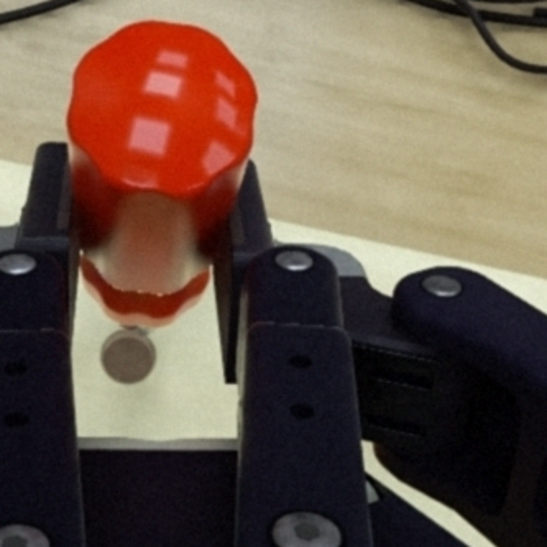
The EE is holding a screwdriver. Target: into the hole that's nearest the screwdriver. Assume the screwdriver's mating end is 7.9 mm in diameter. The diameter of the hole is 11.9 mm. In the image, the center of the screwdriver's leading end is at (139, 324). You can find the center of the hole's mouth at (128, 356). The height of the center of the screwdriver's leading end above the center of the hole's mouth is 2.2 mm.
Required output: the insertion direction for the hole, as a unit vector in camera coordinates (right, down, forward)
[-0.07, 0.28, 0.96]
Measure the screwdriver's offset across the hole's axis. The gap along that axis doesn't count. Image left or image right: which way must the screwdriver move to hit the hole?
Image left
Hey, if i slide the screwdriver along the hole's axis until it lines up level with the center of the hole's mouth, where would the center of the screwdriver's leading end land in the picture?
(139, 326)
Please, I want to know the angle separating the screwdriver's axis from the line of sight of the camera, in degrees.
13°
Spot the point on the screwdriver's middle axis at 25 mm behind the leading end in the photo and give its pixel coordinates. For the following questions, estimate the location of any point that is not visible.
(142, 299)
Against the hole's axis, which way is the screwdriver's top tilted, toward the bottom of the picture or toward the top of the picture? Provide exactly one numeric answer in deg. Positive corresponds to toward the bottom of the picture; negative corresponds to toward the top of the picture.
-1
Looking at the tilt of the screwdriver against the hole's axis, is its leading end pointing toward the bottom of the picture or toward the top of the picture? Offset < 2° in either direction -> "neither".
neither
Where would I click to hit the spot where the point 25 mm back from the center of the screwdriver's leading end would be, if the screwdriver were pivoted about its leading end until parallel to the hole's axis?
(142, 301)
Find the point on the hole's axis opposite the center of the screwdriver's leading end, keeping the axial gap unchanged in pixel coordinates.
(128, 354)
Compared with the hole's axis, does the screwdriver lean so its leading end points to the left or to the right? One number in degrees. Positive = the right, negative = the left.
0
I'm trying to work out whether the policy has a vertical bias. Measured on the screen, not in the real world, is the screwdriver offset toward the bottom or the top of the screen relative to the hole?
Top
